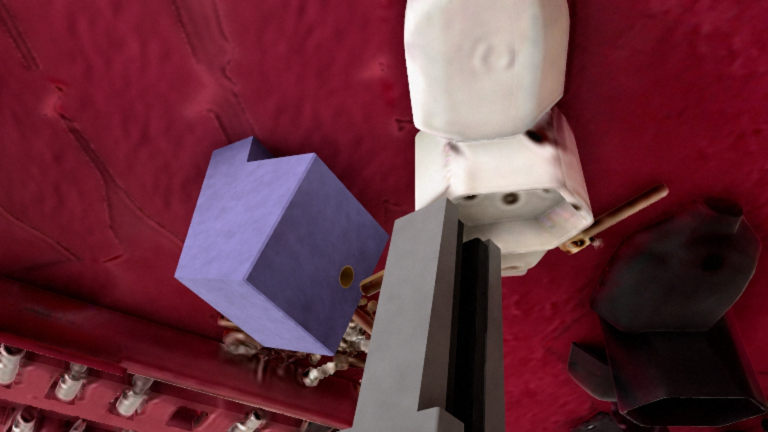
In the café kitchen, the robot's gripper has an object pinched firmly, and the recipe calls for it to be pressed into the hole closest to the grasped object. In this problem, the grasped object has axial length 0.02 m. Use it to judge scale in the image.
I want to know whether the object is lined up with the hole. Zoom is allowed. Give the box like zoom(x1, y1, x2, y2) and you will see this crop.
zoom(290, 230, 390, 330)
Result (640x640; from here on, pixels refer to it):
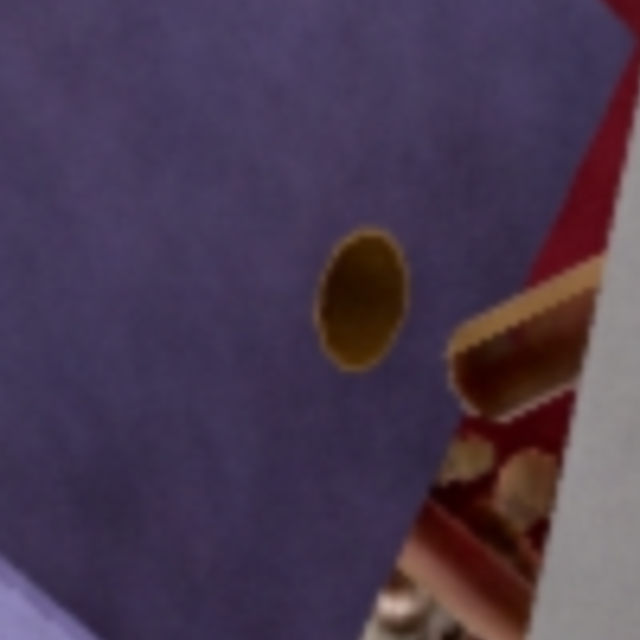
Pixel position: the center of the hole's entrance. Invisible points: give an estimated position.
(363, 299)
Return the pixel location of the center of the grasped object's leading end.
(463, 382)
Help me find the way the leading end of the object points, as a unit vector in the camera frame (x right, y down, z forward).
[-0.82, 0.42, 0.38]
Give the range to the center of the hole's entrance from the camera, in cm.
15.4 cm
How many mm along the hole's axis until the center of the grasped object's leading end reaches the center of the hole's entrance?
6.9 mm
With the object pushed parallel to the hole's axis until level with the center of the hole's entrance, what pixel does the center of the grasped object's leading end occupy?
(319, 375)
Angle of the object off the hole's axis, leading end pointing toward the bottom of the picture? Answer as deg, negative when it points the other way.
24.6
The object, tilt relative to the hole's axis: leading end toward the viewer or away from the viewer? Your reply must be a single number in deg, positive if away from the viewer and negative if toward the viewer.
-13.0
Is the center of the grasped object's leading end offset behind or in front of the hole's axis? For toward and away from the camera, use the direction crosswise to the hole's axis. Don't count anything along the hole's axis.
in front
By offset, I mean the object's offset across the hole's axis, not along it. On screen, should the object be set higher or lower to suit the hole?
higher
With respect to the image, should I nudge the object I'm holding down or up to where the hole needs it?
up
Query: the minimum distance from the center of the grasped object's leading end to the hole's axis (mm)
3.4
